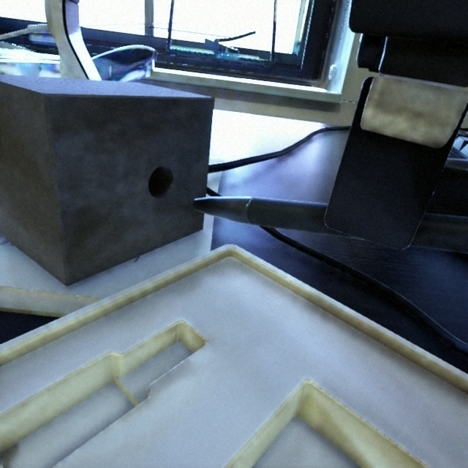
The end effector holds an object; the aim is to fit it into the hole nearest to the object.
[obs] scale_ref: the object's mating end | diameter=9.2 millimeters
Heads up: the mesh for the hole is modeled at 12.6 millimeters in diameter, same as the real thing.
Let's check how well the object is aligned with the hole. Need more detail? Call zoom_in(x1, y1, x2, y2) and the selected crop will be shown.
zoom_in(120, 120, 310, 310)
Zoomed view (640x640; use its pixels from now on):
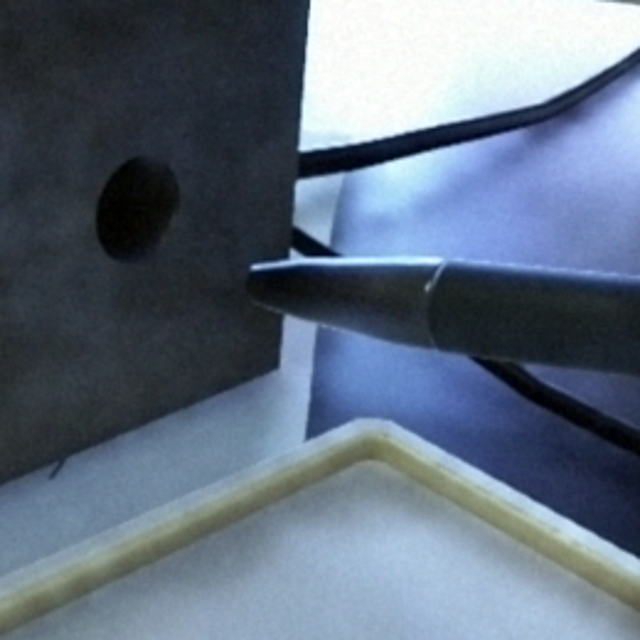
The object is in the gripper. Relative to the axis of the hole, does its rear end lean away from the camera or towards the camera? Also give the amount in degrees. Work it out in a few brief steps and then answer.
If it were straight, the object would be seen about 52° from end-on
It's seen about 58° from end-on
Its rear end leans 58 - 52 = 6° away from the camera, so its leading end points towards the camera
Answer: Away, 6°
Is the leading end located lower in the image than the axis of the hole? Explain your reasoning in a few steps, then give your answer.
Leading end at [256, 284], hole at [139, 210]
Gap along the axis ≈ 19.0 mm
Pushed straight in, it lands at [132, 232]
Its miss has a component of 23.0 px down in the image
Scale that way ≈ 8.82 px/mm
Offset = 23.0 / 8.82 = 2.6 mm
Answer: Yes
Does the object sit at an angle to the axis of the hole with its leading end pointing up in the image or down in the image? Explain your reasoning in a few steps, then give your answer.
Leading end at [256, 284]
30 mm back along its center line: [527, 315]
If it were straight, that would be at [496, 384]
The difference has a component of 76.1 px up in the image
At about 10.75 px/mm, that's 76.1 / 10.75 = 7.1 mm
Its rear end leans asin(7.1 / 30) = 14° that way, so its leading end points down in the image
Answer: Down
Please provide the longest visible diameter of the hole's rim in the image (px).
112 px
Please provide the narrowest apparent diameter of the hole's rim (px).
80 px
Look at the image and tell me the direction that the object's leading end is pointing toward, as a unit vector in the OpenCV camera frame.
[-0.90, -0.14, 0.41]
